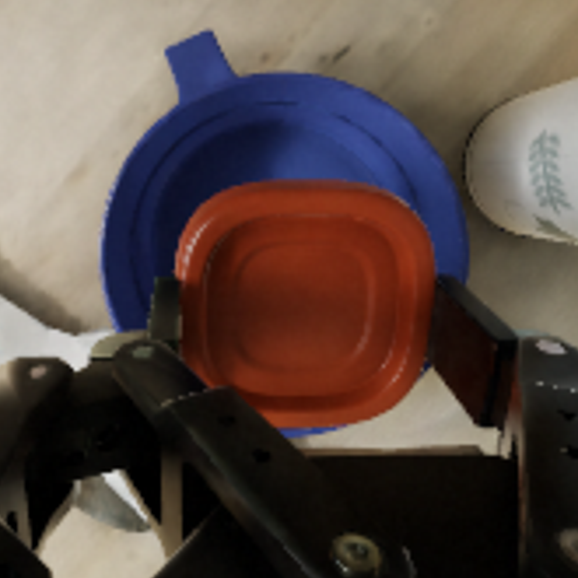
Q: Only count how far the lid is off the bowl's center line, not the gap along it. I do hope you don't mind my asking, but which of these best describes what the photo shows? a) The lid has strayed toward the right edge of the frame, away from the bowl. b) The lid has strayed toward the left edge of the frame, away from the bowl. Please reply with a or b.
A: a
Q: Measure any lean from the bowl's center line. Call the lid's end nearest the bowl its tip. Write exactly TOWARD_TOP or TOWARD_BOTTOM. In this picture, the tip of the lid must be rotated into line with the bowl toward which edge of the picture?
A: TOWARD_BOTTOM
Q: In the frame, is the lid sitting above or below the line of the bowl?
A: Below
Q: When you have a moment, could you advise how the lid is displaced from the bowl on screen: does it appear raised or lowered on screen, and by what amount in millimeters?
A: Lowered, 10.7 mm
